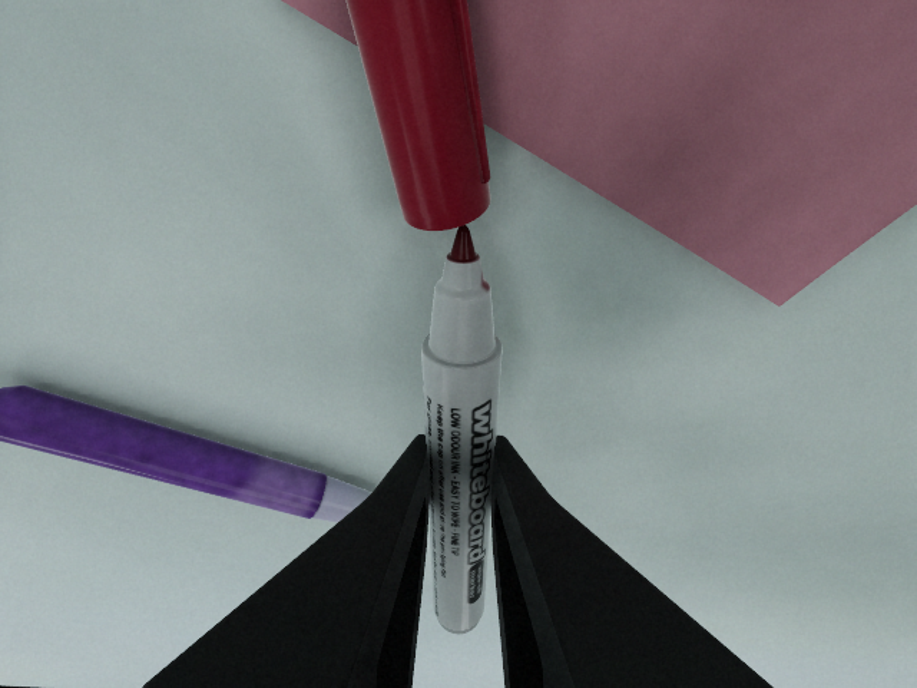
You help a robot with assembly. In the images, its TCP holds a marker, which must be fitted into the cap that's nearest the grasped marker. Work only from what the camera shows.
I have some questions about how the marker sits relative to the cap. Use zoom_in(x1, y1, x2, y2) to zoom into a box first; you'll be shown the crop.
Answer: zoom_in(380, 170, 580, 370)
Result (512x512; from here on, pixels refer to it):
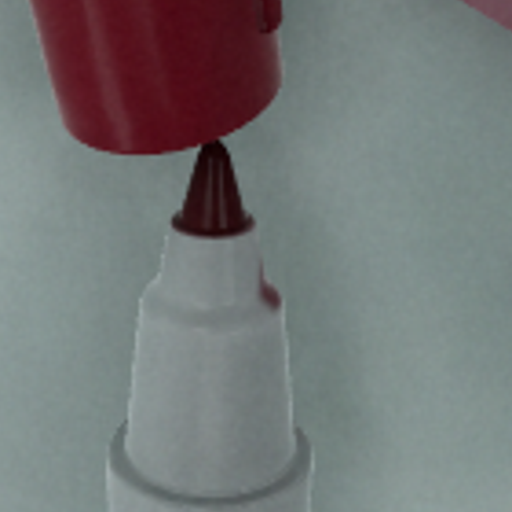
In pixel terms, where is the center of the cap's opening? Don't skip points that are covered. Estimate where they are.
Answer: (171, 93)
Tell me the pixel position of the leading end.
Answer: (213, 134)
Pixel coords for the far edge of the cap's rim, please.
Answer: (163, 46)
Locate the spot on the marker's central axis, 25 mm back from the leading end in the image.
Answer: (209, 446)
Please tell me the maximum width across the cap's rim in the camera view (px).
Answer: 200 px
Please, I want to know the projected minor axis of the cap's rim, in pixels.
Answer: 99 px
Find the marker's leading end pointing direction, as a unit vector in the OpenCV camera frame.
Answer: [0.01, -0.84, -0.55]
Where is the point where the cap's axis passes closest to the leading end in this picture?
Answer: (176, 117)
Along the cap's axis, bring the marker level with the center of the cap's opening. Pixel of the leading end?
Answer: (209, 109)
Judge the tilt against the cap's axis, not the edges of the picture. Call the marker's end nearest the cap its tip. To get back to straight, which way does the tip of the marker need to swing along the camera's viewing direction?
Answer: Toward the camera
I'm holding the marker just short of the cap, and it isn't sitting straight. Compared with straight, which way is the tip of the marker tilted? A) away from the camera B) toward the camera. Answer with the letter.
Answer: A
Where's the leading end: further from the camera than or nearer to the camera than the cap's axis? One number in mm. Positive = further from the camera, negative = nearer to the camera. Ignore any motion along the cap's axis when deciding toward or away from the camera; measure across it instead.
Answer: -3.3
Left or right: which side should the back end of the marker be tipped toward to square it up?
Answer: Right
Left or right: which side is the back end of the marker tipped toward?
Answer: Left
